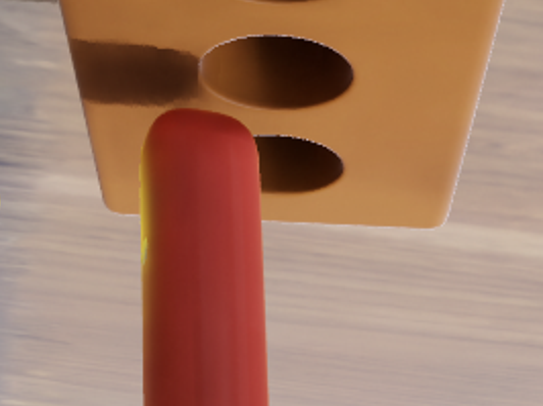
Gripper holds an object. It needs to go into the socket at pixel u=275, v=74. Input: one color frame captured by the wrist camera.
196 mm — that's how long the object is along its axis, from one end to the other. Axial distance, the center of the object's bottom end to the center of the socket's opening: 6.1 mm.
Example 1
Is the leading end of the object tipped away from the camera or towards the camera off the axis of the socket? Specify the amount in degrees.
Away, 1 degree
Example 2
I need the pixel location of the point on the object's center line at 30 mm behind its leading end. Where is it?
[184, 355]
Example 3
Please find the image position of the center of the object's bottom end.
[197, 119]
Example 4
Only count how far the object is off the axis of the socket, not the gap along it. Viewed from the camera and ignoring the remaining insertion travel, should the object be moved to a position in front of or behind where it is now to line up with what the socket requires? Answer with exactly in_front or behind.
in_front
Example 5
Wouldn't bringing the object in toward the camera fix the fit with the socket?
Yes
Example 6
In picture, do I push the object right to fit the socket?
Yes
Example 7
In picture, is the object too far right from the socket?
No
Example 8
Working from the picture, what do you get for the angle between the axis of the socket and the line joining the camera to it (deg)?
61 degrees
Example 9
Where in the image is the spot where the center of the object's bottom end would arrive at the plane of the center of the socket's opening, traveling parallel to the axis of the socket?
[200, 77]
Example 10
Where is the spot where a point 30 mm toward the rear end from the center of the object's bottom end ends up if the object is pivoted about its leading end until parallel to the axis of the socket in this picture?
[182, 356]
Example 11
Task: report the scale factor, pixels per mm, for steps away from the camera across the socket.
3.7
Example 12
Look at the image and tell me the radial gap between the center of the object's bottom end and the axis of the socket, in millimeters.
10.0 mm
